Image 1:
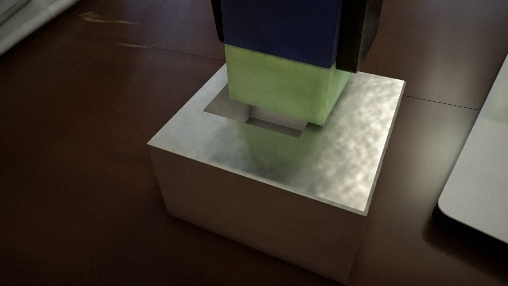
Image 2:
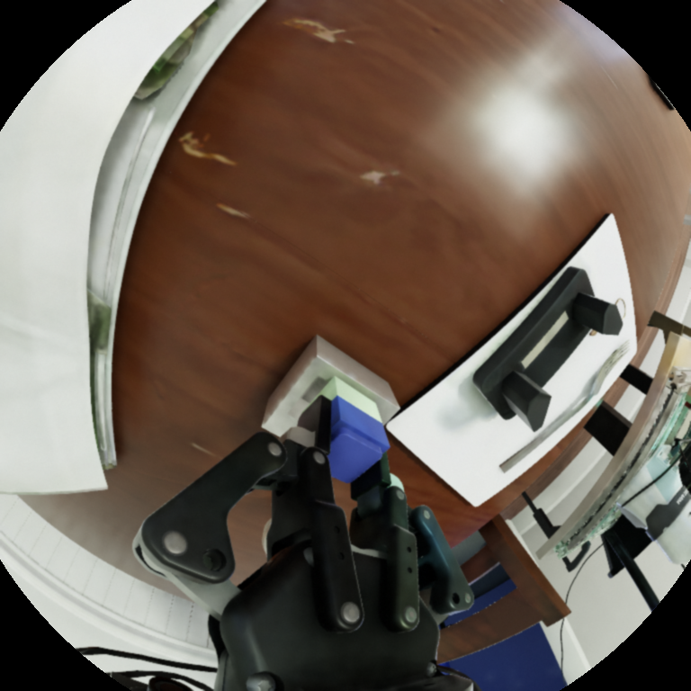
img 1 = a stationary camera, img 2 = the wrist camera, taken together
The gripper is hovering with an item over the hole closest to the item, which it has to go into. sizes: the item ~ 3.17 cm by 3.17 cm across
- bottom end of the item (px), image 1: [293, 85]
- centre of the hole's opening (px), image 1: [269, 95]
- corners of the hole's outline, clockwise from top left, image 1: [246, 61], [331, 80], [298, 137], [202, 111]
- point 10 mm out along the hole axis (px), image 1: [269, 68]
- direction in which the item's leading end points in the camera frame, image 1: [0.03, 0.72, 0.69]
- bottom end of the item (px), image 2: [338, 407]
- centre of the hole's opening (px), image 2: [324, 408]
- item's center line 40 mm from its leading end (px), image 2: [345, 455]
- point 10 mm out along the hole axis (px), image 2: [324, 418]
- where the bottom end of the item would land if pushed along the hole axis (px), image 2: [338, 406]
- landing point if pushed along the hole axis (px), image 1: [293, 89]
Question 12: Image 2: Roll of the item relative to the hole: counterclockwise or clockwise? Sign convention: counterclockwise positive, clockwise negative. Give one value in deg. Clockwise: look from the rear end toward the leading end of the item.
-2
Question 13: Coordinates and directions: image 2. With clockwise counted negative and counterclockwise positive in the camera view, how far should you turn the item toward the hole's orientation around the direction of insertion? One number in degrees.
+2°
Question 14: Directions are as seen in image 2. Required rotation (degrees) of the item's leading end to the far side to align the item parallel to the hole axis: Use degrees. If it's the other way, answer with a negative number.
1
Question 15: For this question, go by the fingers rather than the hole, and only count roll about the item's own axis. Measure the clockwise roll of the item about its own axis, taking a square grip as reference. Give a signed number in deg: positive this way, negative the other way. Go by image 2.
0
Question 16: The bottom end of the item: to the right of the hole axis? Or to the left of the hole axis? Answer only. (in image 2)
right
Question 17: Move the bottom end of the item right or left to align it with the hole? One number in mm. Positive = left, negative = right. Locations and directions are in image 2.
9
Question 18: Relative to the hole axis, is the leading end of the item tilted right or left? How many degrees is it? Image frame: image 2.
0°
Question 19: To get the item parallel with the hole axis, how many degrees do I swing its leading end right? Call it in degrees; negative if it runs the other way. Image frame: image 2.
0
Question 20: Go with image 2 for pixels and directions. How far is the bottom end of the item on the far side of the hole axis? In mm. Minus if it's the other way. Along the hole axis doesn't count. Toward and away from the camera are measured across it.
-1
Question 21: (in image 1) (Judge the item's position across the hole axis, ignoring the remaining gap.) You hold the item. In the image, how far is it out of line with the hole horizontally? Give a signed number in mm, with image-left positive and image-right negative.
-8 mm
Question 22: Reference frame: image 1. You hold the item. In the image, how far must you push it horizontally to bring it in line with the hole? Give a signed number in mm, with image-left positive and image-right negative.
+8 mm
